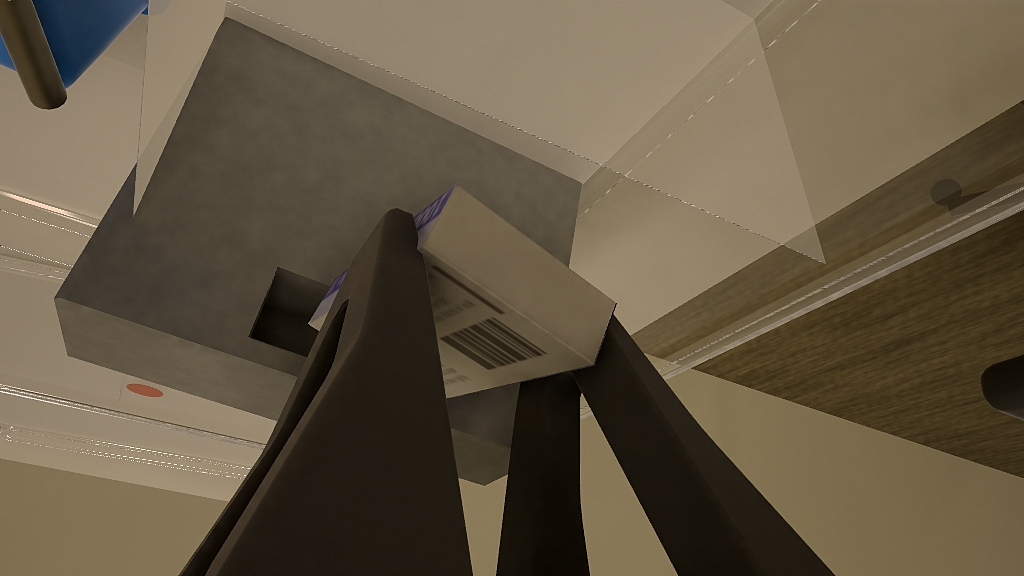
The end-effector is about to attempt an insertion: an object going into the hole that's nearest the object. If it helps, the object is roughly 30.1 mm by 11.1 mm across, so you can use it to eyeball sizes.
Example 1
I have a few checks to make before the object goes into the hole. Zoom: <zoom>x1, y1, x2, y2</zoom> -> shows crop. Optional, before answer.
<zoom>170, 130, 610, 570</zoom>
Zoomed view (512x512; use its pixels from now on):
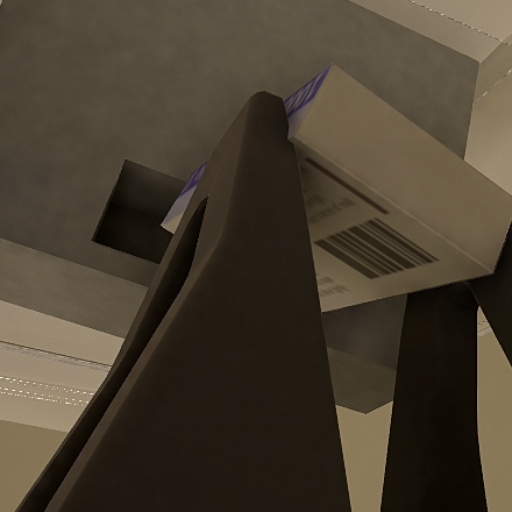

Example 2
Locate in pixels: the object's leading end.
(251, 245)

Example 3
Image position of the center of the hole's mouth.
(209, 234)

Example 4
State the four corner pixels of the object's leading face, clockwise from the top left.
(192, 172), (334, 263), (308, 316), (159, 226)

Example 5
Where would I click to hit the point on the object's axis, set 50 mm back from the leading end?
(402, 176)

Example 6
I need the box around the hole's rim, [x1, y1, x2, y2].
[90, 159, 312, 309]

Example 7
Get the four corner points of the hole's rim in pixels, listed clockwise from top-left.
(125, 159), (312, 229), (291, 309), (90, 241)

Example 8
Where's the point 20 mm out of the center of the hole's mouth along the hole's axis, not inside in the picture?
(240, 187)

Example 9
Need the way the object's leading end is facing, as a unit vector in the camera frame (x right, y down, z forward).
[-0.52, 0.23, 0.82]

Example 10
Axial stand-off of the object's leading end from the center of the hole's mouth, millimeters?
3.5 mm

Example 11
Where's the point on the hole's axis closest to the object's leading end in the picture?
(213, 227)

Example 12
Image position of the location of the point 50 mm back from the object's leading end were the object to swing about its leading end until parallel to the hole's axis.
(365, 101)

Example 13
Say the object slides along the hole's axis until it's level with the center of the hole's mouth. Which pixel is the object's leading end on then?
(246, 252)

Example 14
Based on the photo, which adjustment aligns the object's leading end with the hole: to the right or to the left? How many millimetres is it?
left, 6.8 mm

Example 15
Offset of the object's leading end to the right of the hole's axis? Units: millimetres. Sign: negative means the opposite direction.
6.8

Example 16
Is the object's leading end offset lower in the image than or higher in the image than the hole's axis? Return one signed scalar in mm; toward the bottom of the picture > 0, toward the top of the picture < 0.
2.2

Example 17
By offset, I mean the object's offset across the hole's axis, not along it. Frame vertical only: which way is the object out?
Toward the bottom

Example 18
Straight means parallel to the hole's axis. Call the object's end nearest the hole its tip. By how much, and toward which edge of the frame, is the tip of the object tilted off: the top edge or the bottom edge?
10.1° toward the top edge

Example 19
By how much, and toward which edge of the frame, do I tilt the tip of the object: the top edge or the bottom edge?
10.1° toward the bottom edge

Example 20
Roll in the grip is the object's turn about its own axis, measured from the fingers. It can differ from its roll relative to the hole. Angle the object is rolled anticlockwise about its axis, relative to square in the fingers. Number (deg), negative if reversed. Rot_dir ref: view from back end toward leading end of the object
-14.9

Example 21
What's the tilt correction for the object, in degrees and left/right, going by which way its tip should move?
6.3° right

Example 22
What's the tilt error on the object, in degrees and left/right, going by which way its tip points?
6.3° left

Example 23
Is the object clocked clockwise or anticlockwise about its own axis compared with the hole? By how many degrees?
clockwise, 9.2 degrees

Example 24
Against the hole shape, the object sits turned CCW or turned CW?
CW

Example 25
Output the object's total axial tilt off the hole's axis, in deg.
11.9 degrees

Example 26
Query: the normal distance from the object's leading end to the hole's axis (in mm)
7.2 mm
